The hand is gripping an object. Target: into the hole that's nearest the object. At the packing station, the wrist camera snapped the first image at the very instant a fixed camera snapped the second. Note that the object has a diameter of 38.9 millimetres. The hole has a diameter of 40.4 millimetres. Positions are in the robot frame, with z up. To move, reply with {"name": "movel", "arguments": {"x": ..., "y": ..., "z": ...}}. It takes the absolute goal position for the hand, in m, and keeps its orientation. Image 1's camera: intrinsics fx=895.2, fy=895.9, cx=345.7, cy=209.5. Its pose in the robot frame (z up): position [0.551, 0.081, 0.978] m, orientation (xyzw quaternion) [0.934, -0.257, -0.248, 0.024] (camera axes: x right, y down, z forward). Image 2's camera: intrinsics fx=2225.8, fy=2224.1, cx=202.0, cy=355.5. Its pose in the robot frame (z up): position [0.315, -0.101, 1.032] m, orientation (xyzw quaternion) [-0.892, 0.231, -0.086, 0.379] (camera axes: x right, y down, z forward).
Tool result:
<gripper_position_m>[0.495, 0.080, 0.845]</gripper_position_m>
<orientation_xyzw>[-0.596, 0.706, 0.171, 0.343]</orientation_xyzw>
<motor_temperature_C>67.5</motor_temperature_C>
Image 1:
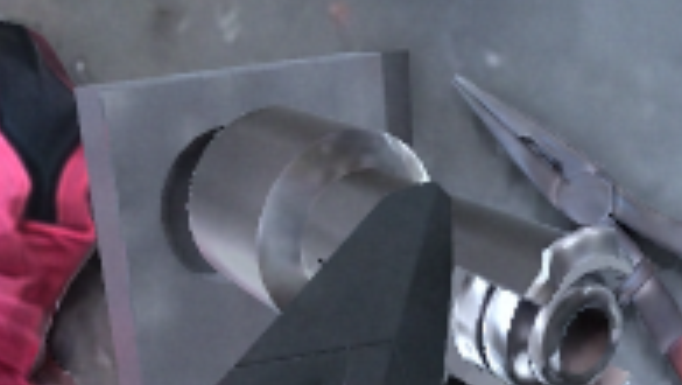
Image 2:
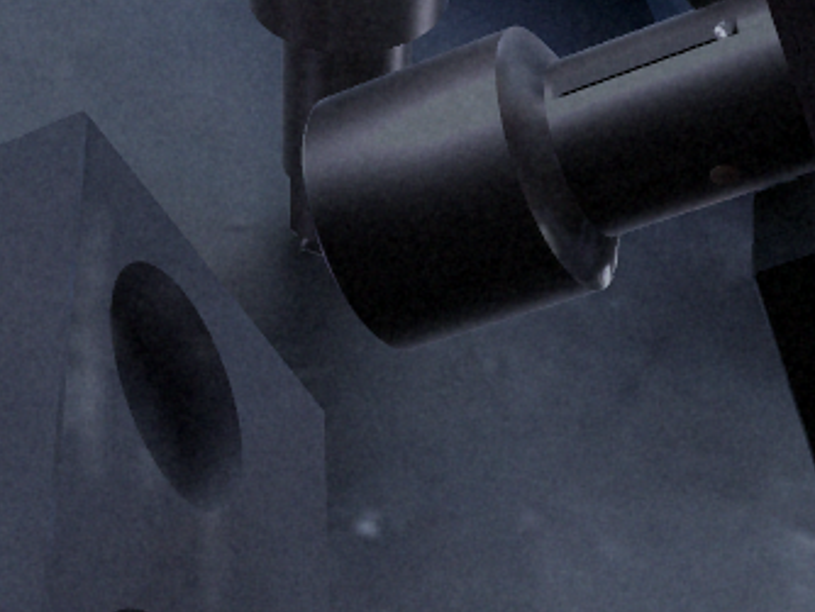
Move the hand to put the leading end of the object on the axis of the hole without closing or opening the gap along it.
{"name": "movel", "arguments": {"x": 0.495, "y": 0.071, "z": 0.836}}
